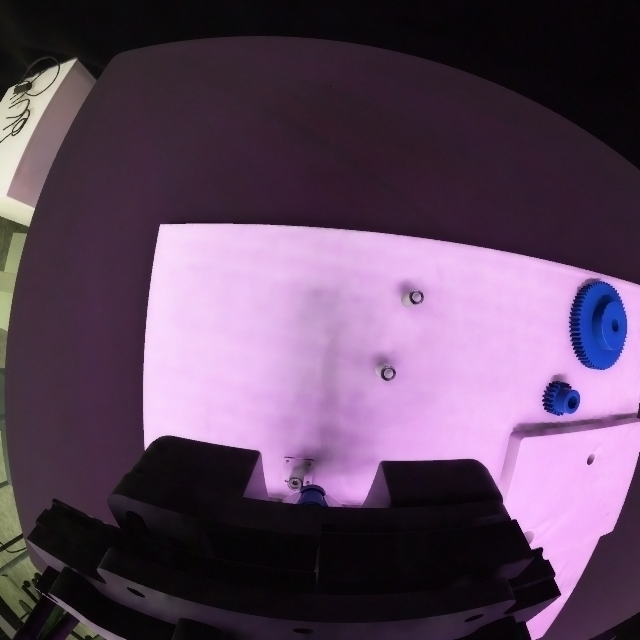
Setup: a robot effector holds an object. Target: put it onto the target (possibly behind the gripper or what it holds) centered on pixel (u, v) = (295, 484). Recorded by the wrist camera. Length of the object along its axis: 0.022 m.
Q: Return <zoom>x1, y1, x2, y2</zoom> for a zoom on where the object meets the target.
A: <zoom>260, 450, 360, 550</zoom>
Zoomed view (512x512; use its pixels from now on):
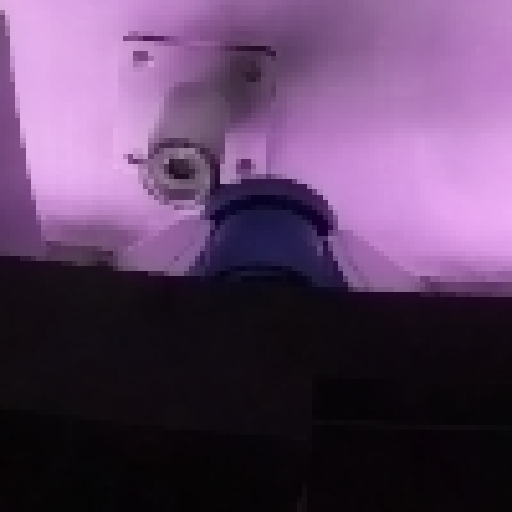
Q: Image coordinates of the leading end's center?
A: (269, 227)
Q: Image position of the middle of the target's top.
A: (179, 176)
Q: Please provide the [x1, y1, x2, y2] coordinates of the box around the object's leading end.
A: [199, 173, 338, 278]
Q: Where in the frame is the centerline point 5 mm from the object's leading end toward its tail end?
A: (266, 256)
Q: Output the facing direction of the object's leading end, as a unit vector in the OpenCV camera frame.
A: [0.02, -0.10, 1.00]
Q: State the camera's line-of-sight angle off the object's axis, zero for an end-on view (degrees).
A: 38
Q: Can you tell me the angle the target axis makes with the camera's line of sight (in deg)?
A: 29
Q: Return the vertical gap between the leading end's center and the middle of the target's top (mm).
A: 3.0
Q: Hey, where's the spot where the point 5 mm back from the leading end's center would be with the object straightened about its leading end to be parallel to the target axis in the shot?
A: (266, 250)
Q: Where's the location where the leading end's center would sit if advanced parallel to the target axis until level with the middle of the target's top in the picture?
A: (270, 213)
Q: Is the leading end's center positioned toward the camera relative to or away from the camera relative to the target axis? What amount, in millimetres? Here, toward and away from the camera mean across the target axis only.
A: 2.8 mm away
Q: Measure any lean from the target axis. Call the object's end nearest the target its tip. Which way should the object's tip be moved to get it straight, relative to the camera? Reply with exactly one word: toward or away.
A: away
